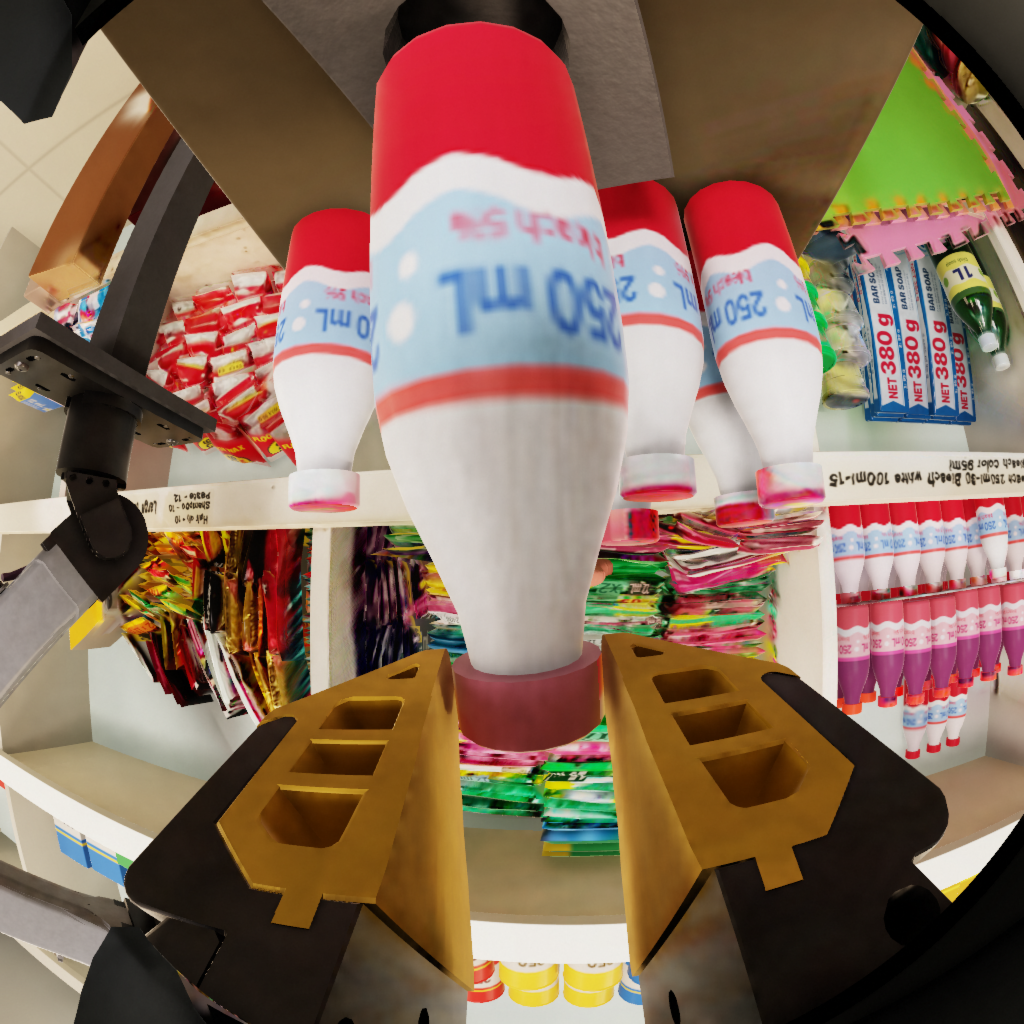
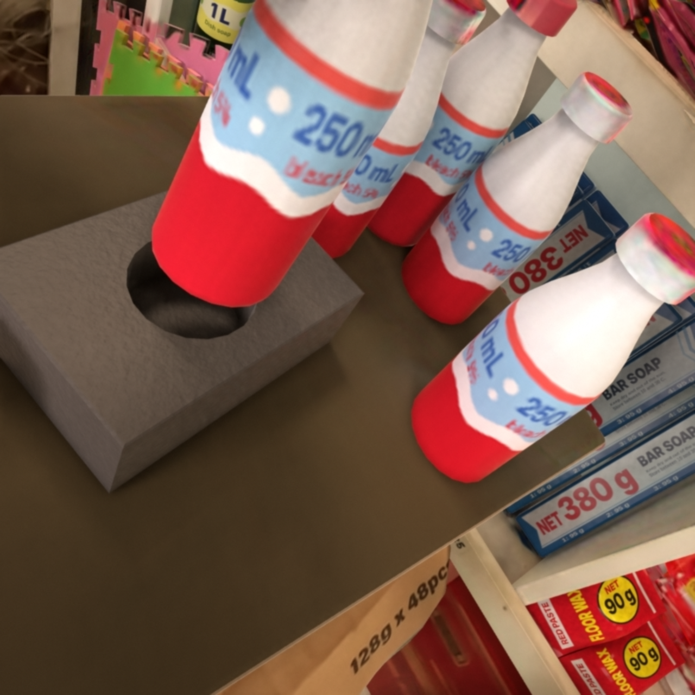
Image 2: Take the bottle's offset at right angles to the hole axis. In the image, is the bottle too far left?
No
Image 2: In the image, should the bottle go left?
Yes
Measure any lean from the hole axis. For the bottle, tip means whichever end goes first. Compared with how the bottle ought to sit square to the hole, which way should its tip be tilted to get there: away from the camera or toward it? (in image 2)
Away from the camera
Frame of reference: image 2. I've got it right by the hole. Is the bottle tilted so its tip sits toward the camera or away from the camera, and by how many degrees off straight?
Tip toward the camera, 10°
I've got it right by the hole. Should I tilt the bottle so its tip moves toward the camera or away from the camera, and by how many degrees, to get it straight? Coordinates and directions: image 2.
Tip away from the camera, 10°
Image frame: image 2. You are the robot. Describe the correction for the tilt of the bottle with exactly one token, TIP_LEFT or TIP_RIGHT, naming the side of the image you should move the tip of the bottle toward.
TIP_RIGHT
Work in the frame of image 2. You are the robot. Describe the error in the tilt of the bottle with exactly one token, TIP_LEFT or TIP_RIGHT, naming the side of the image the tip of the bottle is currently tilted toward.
TIP_LEFT
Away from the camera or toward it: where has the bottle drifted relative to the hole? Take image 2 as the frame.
Away from it
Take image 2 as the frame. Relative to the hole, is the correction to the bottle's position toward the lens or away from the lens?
Toward the lens
